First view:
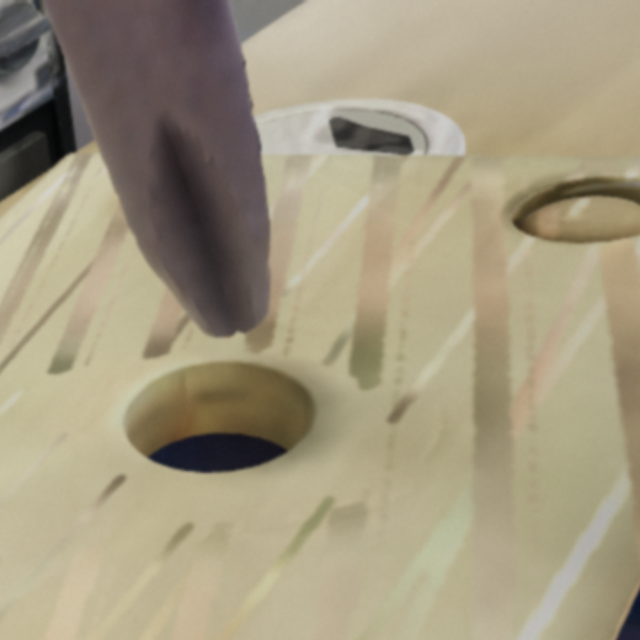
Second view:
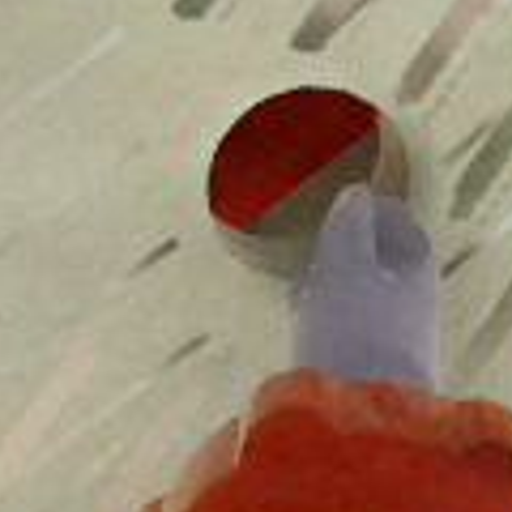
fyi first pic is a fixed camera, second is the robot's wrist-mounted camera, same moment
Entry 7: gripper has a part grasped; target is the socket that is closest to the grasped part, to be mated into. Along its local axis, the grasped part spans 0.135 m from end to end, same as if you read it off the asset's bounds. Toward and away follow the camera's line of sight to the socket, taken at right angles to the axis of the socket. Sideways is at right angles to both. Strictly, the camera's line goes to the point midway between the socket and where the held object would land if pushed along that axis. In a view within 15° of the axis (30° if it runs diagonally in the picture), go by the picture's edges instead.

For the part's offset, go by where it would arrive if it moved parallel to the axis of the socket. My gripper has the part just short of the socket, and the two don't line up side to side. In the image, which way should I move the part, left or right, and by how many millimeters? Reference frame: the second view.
Left, 2 mm
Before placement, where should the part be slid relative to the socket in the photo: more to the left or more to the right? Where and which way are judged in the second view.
It should be slid more to the left.
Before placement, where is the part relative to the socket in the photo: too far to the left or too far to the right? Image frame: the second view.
It's too far to the right.
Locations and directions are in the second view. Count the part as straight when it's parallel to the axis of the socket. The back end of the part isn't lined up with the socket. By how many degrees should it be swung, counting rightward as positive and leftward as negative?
+13.4°
